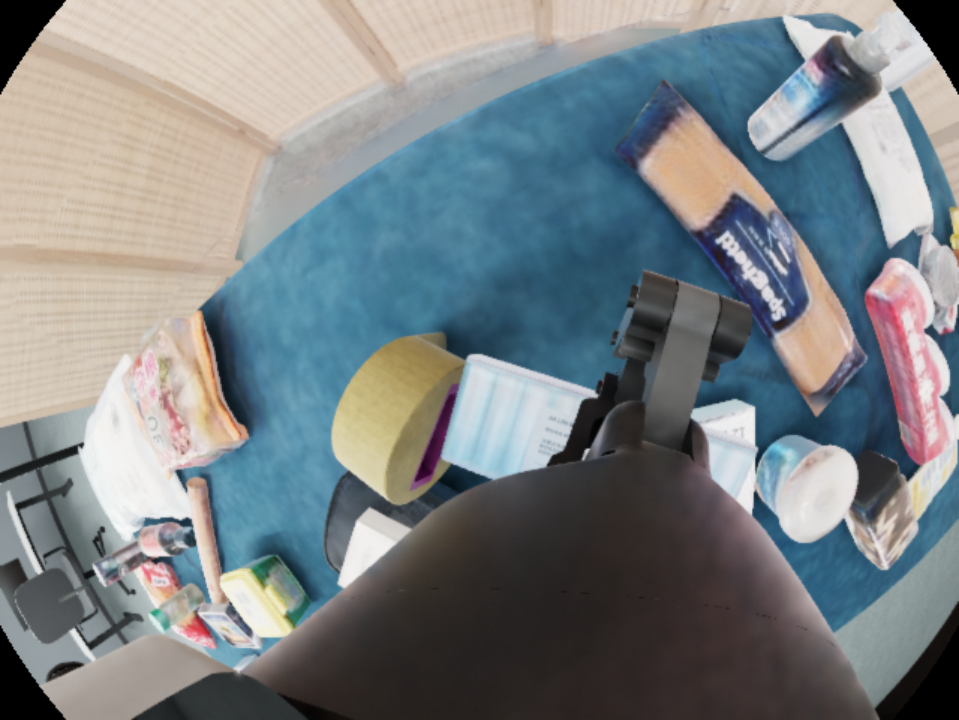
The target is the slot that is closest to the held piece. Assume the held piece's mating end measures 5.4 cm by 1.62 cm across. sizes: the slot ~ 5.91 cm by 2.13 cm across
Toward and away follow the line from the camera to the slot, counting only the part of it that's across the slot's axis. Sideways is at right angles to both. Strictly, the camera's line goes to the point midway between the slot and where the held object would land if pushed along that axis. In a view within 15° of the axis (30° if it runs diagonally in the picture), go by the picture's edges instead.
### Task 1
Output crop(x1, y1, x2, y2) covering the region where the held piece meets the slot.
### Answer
crop(290, 170, 750, 630)
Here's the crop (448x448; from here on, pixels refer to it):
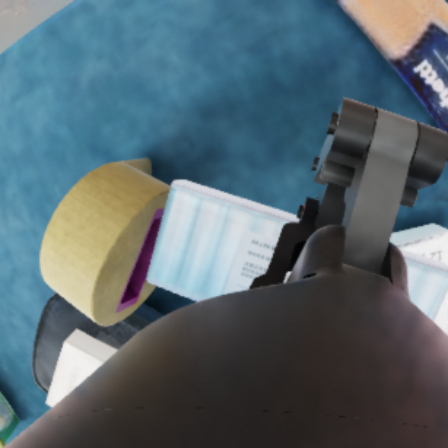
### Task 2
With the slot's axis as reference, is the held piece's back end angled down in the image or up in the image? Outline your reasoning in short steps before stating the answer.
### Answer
Leading end at (162, 229)
50 mm back along its center line: (256, 263)
If it were straight, that would be at (249, 277)
The difference has a component of 16.4 px up in the image
At about 2.1 px/mm, that's 16.4 / 2.1 = 7.8 mm
Its back end leans asin(7.8 / 50) = 9° that way, so its leading end points down in the image
Answer: up
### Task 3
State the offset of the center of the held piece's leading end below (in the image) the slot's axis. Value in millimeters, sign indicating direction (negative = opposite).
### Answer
-19.8
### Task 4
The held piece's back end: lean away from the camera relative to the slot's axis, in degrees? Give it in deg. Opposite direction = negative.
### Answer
3
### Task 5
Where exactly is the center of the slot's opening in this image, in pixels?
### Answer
(145, 261)
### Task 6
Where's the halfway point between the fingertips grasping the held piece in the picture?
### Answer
(302, 277)
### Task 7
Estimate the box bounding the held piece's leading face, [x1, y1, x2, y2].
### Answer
[144, 178, 181, 281]
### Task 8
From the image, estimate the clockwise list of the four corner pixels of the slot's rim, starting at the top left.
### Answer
(154, 219), (170, 216), (137, 296), (119, 305)
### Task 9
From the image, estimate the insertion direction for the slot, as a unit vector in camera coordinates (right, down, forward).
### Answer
[-0.83, -0.41, 0.37]
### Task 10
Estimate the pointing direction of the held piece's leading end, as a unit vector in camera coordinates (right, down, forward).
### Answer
[-0.91, -0.30, 0.28]
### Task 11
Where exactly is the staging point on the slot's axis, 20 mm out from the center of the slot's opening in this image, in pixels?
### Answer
(172, 277)
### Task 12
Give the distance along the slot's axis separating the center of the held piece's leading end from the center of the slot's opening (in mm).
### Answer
12.6
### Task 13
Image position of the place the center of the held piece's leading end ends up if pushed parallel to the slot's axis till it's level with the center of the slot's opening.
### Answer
(142, 218)
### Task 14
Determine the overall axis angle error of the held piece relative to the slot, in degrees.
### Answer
10
